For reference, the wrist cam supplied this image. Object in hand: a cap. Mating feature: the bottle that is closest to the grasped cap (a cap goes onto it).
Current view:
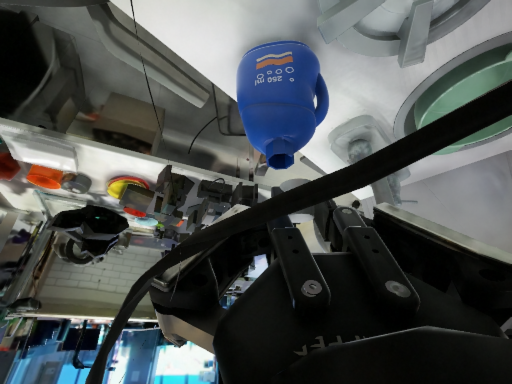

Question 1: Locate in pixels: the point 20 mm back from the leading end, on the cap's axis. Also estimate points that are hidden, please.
(299, 213)
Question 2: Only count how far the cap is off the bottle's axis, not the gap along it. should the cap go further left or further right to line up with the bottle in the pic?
further left
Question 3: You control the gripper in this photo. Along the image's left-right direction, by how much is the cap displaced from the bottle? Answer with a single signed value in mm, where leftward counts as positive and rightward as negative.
-10.2 mm
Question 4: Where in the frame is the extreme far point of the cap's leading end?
(297, 193)
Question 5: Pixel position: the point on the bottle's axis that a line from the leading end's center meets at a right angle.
(281, 177)
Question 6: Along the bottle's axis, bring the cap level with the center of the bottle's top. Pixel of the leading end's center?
(295, 171)
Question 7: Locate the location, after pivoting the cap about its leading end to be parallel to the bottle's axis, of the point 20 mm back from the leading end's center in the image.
(299, 212)
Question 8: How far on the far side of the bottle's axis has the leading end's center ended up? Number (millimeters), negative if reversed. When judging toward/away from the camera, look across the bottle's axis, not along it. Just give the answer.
12.9
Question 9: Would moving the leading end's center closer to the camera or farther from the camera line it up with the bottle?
closer
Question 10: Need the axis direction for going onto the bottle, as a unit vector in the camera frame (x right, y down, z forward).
[0.00, -0.86, 0.51]
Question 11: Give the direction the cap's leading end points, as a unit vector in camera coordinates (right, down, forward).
[0.00, -0.91, 0.41]
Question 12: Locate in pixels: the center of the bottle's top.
(280, 161)
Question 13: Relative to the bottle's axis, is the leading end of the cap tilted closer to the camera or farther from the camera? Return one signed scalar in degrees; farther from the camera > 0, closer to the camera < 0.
-6
